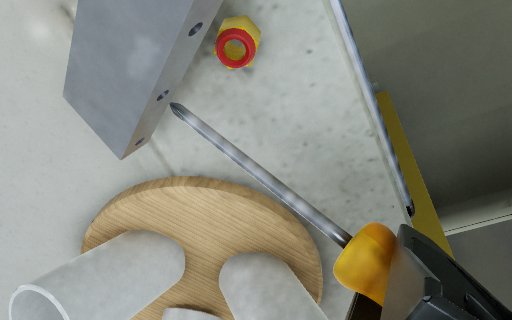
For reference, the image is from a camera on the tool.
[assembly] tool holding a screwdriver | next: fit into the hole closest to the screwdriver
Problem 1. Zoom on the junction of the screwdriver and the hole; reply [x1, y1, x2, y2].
[130, 60, 230, 160]
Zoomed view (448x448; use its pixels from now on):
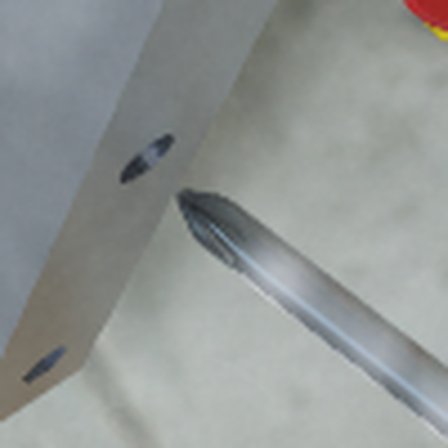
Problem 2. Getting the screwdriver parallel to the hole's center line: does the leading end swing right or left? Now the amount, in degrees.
7.9 deg right
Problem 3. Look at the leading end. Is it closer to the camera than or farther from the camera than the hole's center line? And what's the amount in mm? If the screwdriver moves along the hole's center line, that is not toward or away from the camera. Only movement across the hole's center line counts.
7.8 mm farther
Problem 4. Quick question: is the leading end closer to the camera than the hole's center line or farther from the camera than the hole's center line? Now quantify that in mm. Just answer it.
7.8 mm farther
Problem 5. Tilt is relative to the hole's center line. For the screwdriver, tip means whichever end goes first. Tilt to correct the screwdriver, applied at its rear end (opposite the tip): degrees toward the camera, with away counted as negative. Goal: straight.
-22.2°
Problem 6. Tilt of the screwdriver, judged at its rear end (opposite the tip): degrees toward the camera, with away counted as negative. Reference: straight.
22.2°
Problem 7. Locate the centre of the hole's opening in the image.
(146, 158)
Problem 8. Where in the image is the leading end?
(178, 193)
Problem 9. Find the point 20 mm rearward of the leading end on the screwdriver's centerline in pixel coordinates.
(310, 297)
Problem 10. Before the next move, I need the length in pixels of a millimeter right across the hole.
10.1
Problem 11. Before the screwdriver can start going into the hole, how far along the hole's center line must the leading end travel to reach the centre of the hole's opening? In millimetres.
2.7 mm
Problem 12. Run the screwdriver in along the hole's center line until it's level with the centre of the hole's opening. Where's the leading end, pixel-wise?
(161, 173)
